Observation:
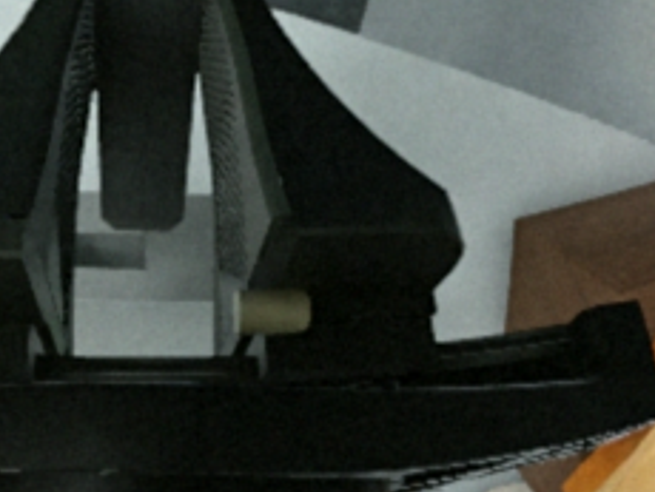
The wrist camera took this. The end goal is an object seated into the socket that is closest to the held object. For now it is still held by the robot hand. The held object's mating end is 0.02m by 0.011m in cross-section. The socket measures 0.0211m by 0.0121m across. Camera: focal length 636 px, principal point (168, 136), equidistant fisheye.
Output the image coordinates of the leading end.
(142, 224)

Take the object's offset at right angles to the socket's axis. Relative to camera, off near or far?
Near

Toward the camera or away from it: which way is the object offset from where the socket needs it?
Toward

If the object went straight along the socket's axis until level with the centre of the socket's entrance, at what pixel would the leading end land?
(140, 257)

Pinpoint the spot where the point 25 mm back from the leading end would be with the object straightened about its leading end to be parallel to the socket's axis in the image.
(145, 156)

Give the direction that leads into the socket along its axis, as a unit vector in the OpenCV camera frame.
[-0.06, 0.71, 0.70]

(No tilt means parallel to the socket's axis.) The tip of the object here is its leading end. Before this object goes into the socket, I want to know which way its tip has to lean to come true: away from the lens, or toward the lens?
Away from the lens

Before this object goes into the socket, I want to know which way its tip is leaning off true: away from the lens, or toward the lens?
Toward the lens

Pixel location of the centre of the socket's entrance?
(110, 250)

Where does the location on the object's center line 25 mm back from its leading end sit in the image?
(143, 151)

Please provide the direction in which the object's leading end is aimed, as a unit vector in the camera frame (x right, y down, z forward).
[-0.04, 0.75, 0.66]

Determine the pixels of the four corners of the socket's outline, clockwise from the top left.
(73, 231), (148, 233), (148, 270), (70, 267)
